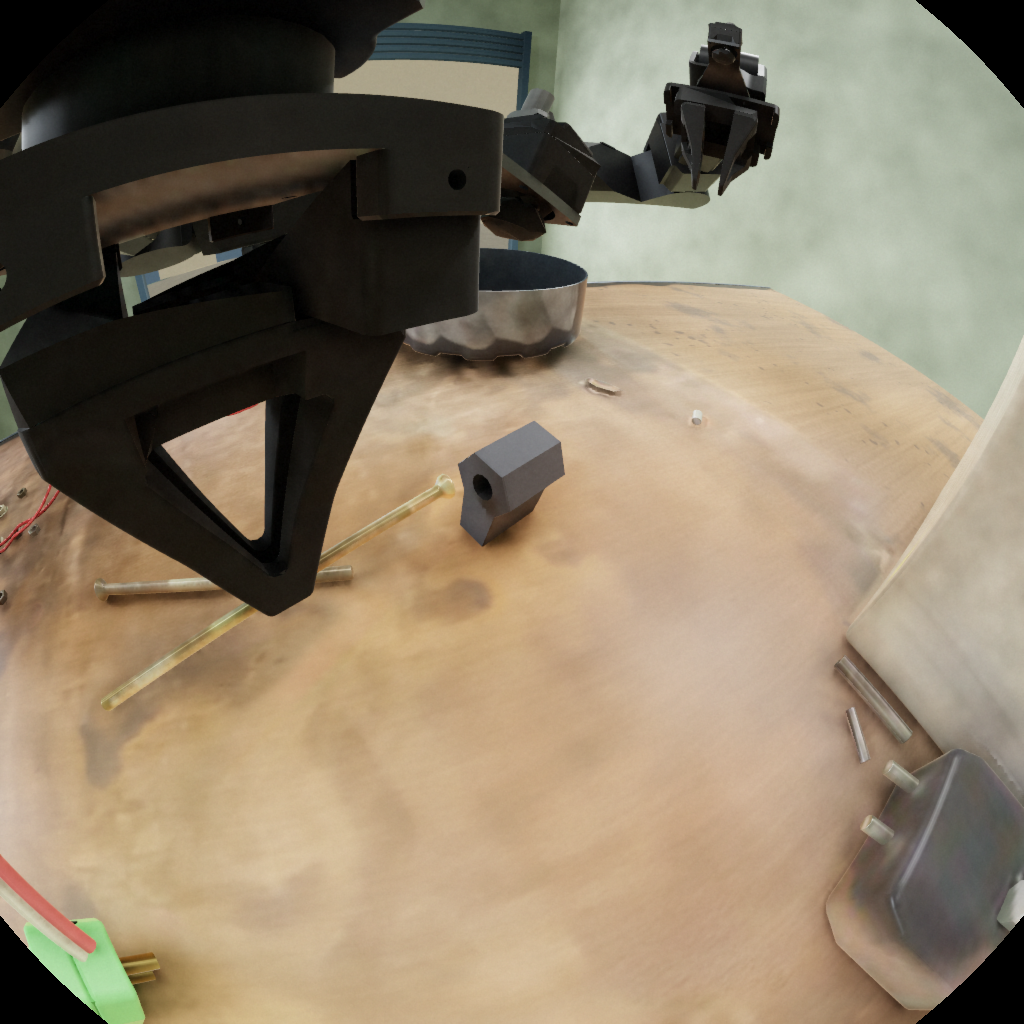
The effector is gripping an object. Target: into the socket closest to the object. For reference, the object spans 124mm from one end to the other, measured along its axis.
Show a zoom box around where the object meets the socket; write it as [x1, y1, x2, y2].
[360, 390, 540, 570]
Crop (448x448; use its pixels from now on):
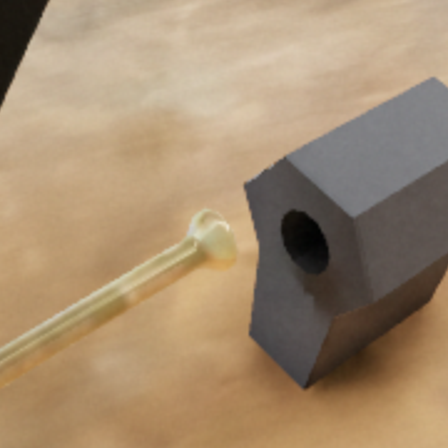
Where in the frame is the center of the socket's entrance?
[304, 242]
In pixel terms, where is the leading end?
[221, 236]
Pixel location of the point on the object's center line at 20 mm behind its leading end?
[90, 314]
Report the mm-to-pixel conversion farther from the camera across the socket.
4.1
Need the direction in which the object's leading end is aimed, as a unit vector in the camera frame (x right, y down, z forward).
[0.71, -0.48, 0.51]
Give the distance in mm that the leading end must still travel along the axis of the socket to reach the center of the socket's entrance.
9.4 mm
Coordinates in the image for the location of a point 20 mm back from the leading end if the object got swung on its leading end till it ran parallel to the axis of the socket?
[92, 312]
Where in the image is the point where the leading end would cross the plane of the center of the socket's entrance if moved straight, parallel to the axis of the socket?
[276, 204]
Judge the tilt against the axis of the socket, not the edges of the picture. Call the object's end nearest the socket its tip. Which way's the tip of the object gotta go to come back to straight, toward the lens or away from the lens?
Away
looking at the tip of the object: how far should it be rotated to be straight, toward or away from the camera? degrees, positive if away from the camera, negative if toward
+3°
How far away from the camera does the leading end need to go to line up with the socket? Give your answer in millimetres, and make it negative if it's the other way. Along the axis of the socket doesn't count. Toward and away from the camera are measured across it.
-1.3
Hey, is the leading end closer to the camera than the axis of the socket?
No
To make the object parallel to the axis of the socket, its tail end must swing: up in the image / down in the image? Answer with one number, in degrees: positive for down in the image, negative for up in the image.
0
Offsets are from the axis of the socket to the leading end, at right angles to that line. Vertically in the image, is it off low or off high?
High
